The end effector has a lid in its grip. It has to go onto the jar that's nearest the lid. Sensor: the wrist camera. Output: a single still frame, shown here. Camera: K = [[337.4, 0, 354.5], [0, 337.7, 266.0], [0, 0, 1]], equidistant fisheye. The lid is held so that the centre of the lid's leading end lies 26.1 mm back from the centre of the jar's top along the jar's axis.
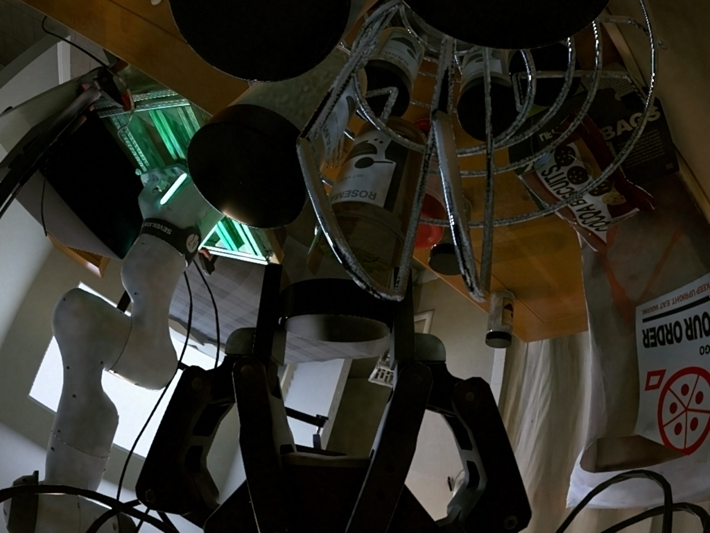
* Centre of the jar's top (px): [359, 249]
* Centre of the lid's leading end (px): [337, 300]
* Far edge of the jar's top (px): [352, 269]
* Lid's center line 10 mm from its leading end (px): [336, 324]
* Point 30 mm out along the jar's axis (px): [339, 310]
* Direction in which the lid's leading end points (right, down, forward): [0.03, -0.90, 0.43]
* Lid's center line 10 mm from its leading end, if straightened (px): [330, 322]
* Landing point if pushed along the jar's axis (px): [355, 247]
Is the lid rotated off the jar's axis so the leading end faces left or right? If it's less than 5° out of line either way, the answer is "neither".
Left
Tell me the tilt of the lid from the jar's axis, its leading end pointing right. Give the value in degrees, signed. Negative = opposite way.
-14
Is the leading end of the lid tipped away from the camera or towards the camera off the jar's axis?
Towards
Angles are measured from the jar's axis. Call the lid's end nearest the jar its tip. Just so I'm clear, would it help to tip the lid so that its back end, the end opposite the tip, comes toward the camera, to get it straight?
Yes
